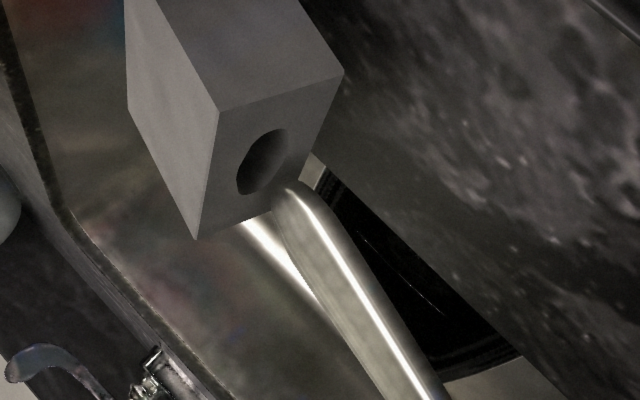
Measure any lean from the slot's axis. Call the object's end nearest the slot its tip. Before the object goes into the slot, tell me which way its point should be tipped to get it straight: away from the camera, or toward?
Away

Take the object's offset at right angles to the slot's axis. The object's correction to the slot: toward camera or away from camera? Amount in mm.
Toward camera, 9 mm.

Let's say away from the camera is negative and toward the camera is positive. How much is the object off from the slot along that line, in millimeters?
-9 mm

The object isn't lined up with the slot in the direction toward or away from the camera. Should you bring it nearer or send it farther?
Nearer

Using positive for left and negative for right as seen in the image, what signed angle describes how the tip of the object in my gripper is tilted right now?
3°

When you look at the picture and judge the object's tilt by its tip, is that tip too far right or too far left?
The tip is too far left.

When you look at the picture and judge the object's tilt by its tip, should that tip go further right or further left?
The tip should go further right.
